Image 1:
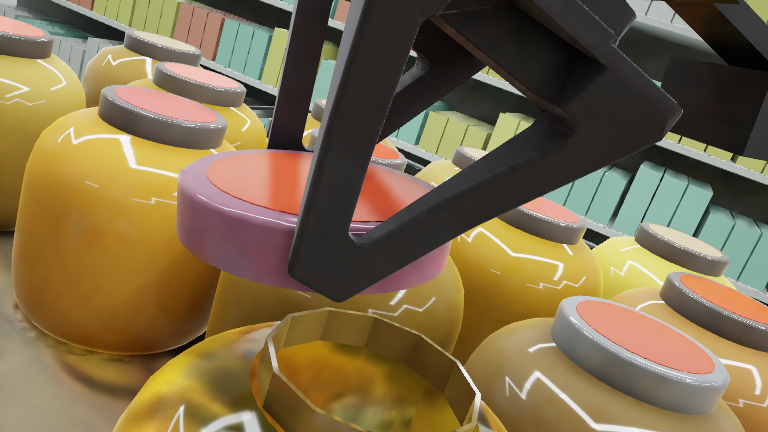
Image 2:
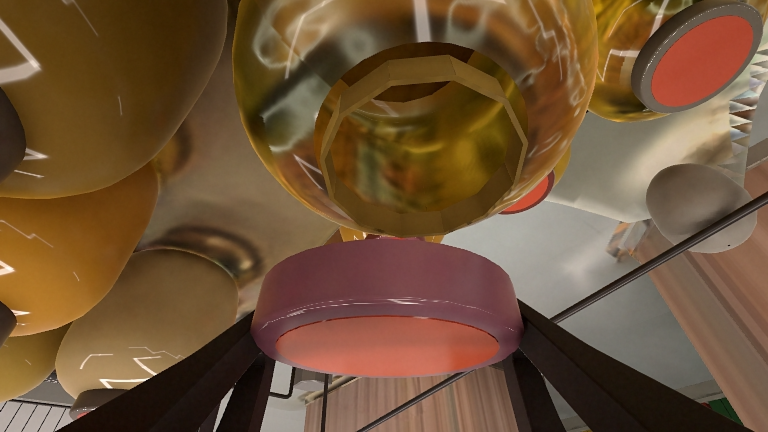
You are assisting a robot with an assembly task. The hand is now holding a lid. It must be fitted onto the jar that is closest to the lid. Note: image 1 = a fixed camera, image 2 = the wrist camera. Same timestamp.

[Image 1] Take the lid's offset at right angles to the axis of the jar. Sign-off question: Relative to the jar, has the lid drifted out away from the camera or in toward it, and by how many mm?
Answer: Out away from the camera, 4.0 mm

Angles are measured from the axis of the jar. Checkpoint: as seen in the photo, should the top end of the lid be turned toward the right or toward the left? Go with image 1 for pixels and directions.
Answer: right

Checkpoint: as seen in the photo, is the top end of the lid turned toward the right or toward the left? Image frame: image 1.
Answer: left

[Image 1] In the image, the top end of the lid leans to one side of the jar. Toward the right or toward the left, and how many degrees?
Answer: Toward the left, 9°

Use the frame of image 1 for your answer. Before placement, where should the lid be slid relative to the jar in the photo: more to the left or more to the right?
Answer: It should be slid more to the right.

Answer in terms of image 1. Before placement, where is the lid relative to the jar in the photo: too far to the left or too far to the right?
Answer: It's too far to the left.
